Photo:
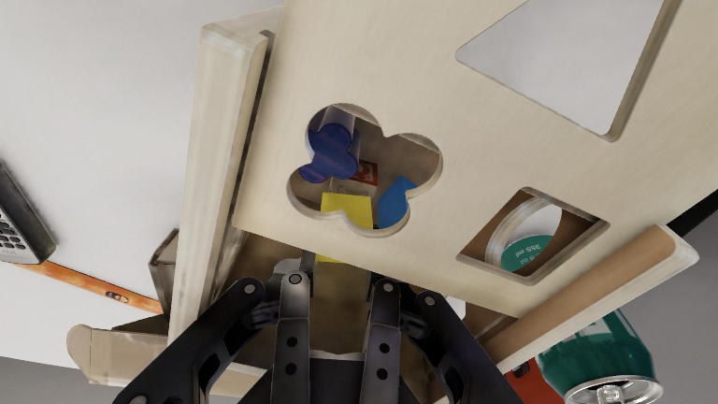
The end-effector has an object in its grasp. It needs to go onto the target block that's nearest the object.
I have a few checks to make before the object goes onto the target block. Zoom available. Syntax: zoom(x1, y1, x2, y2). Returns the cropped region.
zoom(290, 140, 410, 260)
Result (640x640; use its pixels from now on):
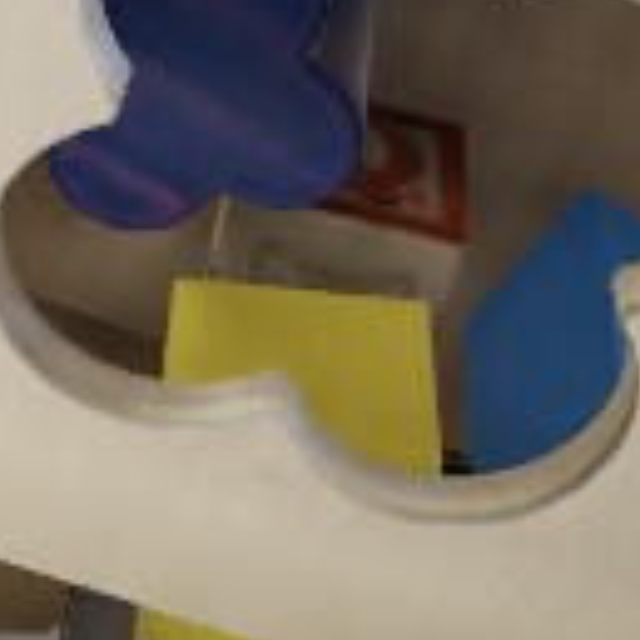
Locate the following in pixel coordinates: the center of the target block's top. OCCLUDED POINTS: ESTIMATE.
[321, 314]
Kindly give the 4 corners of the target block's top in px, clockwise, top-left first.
[231, 185], [470, 243], [402, 429], [182, 379]
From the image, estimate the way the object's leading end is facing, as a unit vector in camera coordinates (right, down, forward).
[-0.02, -0.64, 0.77]
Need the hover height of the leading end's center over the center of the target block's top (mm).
9.6
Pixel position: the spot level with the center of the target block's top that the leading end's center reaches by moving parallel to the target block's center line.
[294, 336]
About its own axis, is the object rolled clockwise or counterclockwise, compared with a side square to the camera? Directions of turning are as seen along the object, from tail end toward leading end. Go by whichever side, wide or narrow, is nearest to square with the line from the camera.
Clockwise
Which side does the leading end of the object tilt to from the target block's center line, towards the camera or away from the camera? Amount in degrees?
3° towards
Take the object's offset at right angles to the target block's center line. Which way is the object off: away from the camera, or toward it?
away
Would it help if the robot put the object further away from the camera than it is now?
No
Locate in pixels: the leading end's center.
[288, 383]
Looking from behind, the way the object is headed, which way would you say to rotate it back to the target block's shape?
Clockwise.
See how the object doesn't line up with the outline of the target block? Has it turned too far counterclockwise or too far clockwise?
counterclockwise
